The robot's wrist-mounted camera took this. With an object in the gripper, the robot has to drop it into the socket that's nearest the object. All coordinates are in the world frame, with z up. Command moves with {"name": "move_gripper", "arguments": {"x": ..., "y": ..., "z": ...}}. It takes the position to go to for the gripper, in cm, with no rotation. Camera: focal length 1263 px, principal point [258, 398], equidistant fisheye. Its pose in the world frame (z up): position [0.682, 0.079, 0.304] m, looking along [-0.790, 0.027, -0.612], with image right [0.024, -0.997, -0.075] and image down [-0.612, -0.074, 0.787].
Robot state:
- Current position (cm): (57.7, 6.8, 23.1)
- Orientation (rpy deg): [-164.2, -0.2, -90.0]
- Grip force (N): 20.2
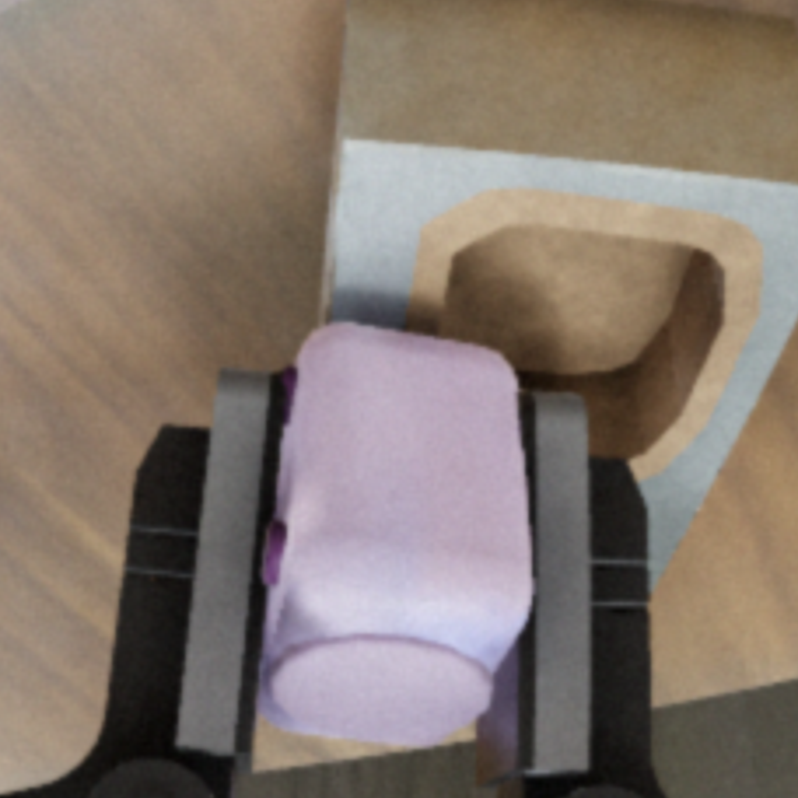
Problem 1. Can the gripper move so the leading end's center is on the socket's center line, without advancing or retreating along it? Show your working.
Now at (57.7, 6.8, 23.1)
Move by (0.5, -2.0, 0.0)
x: 57.7 + 0.5 = 58.2
y: 6.8 - 2.0 = 4.8
z: 23.1 + 0.0 = 23.1
=> {"name": "move_gripper", "arguments": {"x": 58.2, "y": 4.8, "z": 23.1}}
